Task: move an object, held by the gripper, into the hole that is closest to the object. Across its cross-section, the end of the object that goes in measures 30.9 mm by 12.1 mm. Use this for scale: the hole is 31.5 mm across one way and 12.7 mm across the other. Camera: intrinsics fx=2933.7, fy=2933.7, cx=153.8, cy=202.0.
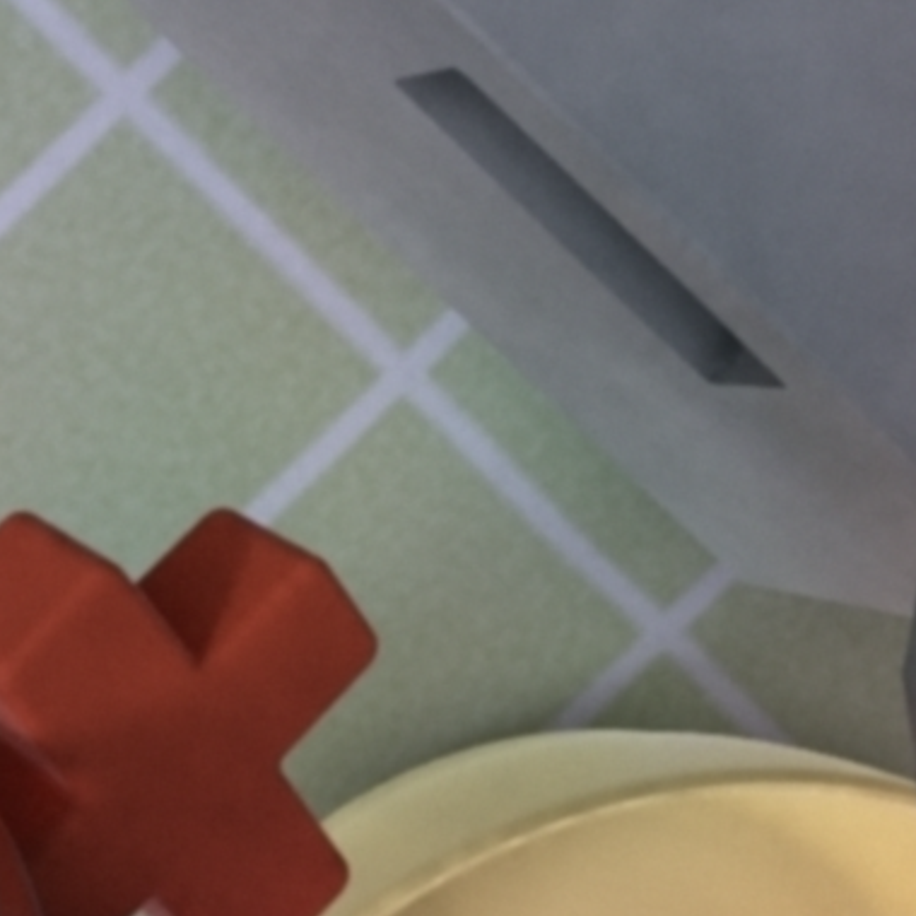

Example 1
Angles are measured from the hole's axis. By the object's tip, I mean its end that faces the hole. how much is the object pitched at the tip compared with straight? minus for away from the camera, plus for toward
-4.3°

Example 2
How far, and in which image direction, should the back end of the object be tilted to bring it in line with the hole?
4.4° to the right

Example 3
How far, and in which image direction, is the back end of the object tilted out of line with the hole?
4.4° to the left
